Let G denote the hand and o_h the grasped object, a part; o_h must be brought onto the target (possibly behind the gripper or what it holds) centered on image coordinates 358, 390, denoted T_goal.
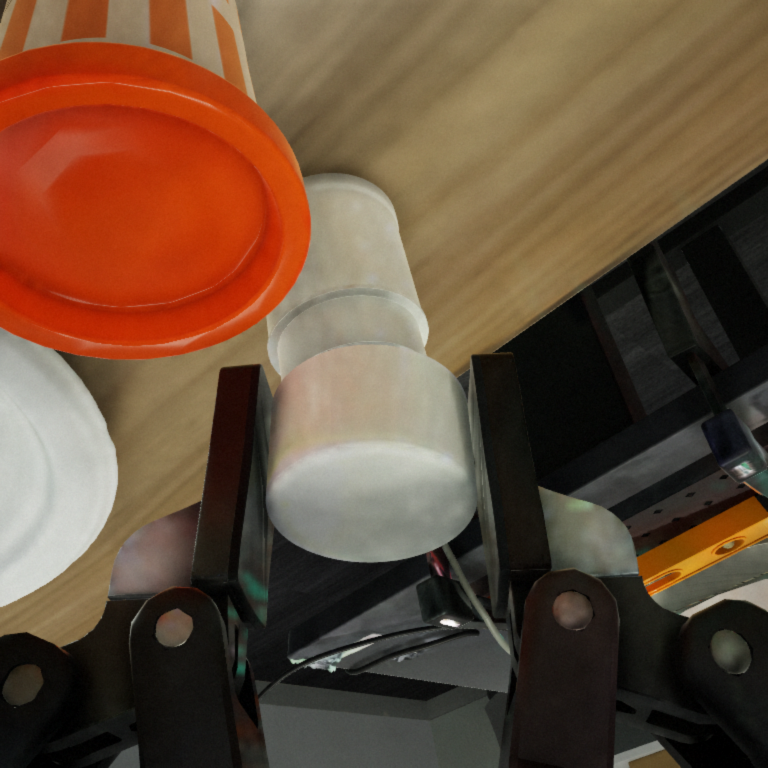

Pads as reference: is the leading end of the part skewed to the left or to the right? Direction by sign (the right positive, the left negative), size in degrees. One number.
-0.2

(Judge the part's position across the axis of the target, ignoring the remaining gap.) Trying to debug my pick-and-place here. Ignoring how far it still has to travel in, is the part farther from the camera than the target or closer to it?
Closer

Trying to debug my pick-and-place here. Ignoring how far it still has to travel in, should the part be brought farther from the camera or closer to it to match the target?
Farther

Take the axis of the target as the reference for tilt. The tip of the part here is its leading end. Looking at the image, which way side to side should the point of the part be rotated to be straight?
Left

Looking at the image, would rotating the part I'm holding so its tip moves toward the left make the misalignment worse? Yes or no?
No

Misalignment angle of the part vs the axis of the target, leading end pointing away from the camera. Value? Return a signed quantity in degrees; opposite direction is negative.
6.4

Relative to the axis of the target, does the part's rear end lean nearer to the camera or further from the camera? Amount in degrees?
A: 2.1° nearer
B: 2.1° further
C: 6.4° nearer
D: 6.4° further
C

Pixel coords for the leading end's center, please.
[369, 412]

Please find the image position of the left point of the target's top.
[283, 404]

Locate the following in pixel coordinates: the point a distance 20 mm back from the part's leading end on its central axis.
[371, 513]

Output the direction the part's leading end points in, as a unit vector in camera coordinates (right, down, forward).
[-0.03, -0.74, 0.67]

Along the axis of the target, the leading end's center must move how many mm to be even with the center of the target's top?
17.8 mm

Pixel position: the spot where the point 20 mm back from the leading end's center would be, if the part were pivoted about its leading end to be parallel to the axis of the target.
[390, 518]

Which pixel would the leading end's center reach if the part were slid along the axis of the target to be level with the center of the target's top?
[354, 331]
